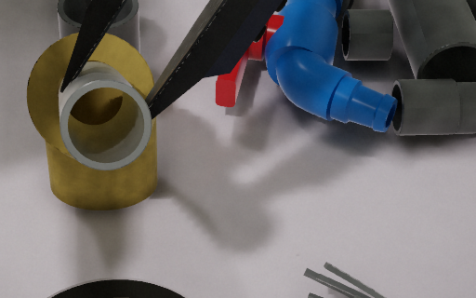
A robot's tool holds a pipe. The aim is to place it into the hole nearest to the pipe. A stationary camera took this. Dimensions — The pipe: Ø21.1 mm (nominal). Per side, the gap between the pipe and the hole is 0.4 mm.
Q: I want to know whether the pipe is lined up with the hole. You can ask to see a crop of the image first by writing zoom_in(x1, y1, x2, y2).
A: zoom_in(0, 0, 210, 210)
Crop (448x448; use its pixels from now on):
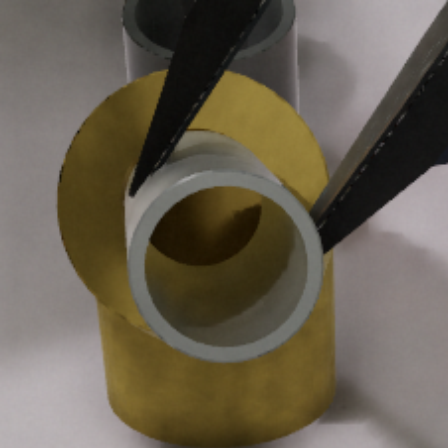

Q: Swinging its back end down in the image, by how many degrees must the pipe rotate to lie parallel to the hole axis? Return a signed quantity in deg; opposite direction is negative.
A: -11

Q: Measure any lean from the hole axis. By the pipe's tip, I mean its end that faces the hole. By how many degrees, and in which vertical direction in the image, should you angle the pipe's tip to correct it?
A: 11° down

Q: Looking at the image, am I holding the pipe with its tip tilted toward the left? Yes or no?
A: Yes

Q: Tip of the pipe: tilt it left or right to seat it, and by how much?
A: Right by 6°

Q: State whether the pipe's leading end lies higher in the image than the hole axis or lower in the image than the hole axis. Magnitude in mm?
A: 2 mm lower

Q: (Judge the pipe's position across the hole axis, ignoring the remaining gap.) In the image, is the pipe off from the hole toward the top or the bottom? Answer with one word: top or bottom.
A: bottom

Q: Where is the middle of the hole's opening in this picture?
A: [194, 201]

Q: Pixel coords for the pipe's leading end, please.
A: [199, 205]

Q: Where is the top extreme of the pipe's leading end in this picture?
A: [200, 130]

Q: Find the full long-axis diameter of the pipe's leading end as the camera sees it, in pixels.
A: 150

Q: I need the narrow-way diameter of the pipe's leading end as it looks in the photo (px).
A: 147

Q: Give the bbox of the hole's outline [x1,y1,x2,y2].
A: [120, 128, 268, 275]

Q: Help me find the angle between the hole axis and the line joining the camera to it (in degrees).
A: 7

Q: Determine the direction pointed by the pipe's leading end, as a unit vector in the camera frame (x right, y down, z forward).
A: [-0.17, -0.14, 0.98]

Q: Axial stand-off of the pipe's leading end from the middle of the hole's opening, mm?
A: Unclear from nearly end-on: probably 0 to 27 mm. A look from the side would settle it.

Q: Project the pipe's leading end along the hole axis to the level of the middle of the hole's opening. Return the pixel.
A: [205, 214]
